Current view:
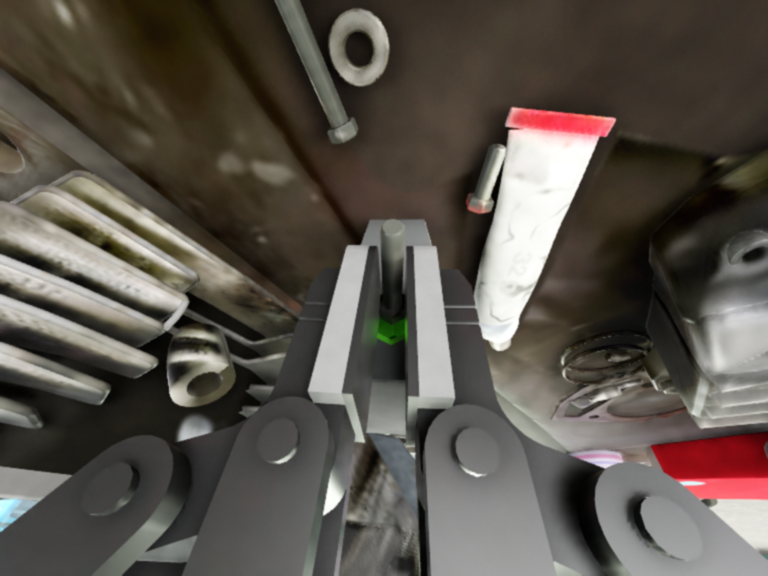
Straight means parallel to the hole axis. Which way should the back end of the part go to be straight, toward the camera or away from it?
Away from the camera, by 5°.

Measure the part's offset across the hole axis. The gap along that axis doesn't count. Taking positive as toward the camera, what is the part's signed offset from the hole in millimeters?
-2 mm
